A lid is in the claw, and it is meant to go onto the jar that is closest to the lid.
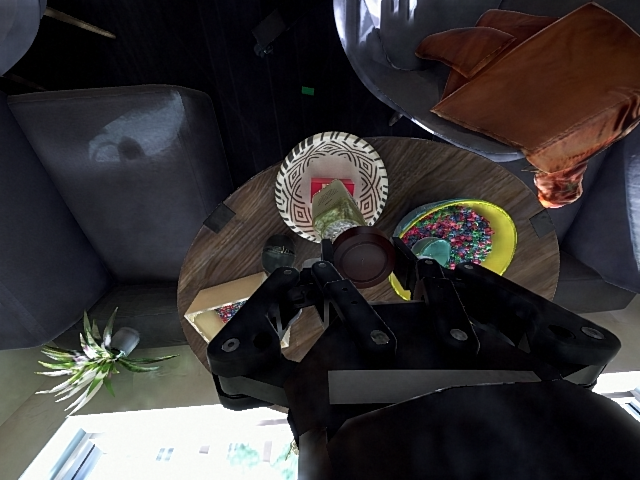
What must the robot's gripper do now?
Shift the lid 9.1 mm to the left and 2.4 mm further from the camera. Then slide it straight on.

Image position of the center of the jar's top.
(343, 239)

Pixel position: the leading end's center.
(360, 253)

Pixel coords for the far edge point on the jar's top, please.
(349, 257)

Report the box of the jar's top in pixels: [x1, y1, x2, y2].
[321, 219, 366, 258]

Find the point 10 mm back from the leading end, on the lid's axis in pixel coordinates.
(363, 261)

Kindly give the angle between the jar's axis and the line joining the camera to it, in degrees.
29°

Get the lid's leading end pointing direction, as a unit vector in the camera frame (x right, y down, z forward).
[-0.03, -0.47, 0.88]

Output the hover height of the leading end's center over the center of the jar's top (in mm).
31.3 mm

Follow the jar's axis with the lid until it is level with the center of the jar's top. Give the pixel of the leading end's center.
(353, 234)
